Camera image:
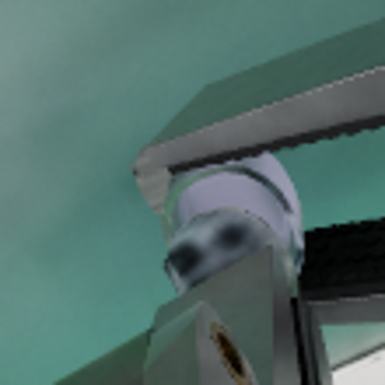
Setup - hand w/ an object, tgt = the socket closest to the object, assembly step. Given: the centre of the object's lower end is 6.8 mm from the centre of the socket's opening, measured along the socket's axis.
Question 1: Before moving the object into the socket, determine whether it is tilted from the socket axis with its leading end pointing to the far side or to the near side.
far side
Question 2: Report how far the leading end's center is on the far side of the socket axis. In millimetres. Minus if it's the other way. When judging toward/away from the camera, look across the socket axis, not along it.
3.5
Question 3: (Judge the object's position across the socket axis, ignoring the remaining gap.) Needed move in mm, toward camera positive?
3.5 mm
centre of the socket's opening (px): (234,237)
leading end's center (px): (233,273)
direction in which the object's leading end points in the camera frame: [-0.03, -0.42, 0.91]
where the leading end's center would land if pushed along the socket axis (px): (234,255)
